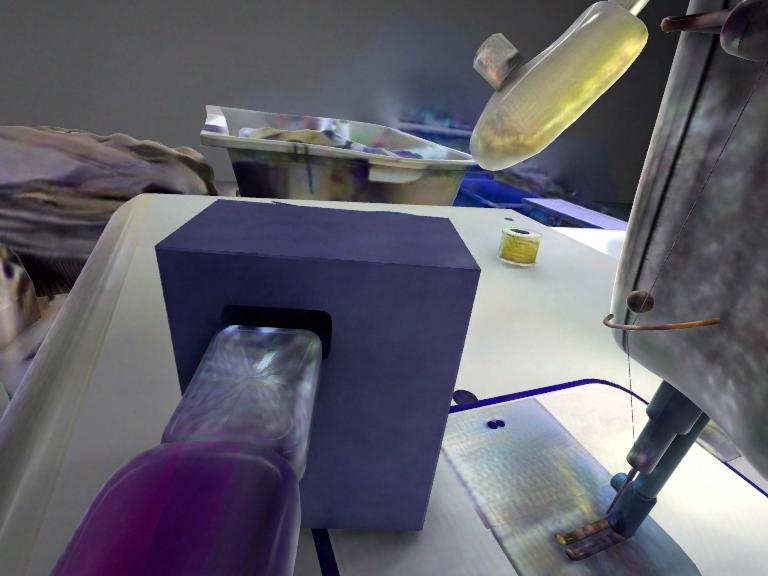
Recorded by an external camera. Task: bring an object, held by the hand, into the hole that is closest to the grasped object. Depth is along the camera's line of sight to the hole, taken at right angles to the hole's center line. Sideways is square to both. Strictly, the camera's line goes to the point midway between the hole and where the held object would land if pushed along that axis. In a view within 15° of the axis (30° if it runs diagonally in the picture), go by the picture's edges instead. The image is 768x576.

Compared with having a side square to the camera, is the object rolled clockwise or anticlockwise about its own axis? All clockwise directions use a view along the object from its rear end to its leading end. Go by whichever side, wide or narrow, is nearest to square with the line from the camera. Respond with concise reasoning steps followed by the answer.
Across its leading end, its midline runs from [225, 340] to [319, 345]
Square to the camera, that would run from [226, 330] to [317, 355]
So it's rolled about 17° anticlockwise
So: anticlockwise

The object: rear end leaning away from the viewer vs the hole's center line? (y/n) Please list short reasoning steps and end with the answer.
If it were straight, the object would be seen about 37° from end-on
It's seen about 44° from end-on
Its rear end leans 44 - 37 = 7° away from the viewer, so its leading end points toward the viewer
So: yes

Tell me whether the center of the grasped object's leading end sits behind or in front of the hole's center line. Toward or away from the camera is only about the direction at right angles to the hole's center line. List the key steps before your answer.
Leading end at [273, 343], hole at [277, 333]
Gap along the axis ≈ 1.5 mm
Pushed straight in, it lands at [274, 339]
Its miss has a component of 6.3 px away from the viewer
Scale that way ≈ 3.51 px/mm
Offset = 6.3 / 3.51 = 1.8 mm
So: behind

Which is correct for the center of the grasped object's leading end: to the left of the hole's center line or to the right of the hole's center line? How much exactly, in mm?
left, 0.2 mm

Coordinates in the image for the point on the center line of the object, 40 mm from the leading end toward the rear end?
[213, 525]

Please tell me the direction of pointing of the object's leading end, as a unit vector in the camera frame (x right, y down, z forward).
[-0.02, -0.56, 0.83]

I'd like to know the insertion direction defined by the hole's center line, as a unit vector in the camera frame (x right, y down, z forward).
[-0.04, -0.45, 0.89]

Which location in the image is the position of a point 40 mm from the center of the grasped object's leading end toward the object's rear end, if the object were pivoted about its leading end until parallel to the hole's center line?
[212, 506]
